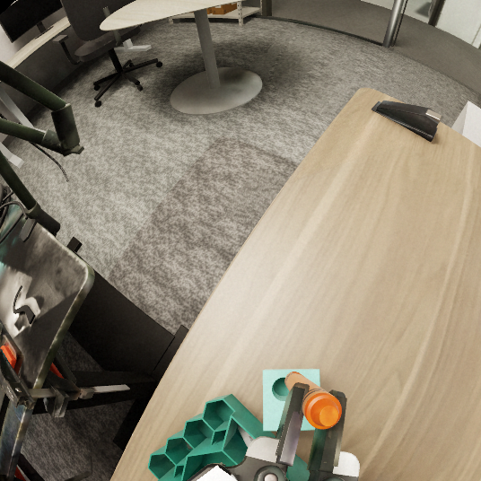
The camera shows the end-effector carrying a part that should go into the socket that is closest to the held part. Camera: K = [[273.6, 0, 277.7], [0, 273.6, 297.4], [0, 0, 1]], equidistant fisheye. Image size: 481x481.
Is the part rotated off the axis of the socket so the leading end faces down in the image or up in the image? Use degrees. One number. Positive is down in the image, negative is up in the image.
-4

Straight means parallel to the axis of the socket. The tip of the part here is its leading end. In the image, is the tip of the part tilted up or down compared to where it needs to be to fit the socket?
up

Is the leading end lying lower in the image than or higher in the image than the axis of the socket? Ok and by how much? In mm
Higher, 7.1 mm

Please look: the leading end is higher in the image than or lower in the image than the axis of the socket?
Higher

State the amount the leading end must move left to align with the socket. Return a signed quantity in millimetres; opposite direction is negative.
7.7
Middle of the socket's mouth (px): [284, 389]
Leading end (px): [294, 380]
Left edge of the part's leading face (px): [284, 380]
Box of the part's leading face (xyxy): [284, 371, 303, 389]
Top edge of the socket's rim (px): [284, 377]
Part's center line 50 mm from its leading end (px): [303, 390]
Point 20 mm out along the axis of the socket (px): [284, 391]
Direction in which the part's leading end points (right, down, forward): [-0.05, 0.18, 0.98]

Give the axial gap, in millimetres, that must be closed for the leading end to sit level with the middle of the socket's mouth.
Hard to tell from nearly end-on: roughly 0 to 13 mm. A look from the side would settle it.
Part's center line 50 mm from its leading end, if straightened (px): [298, 385]
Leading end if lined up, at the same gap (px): [284, 389]
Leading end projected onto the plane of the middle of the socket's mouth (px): [293, 380]
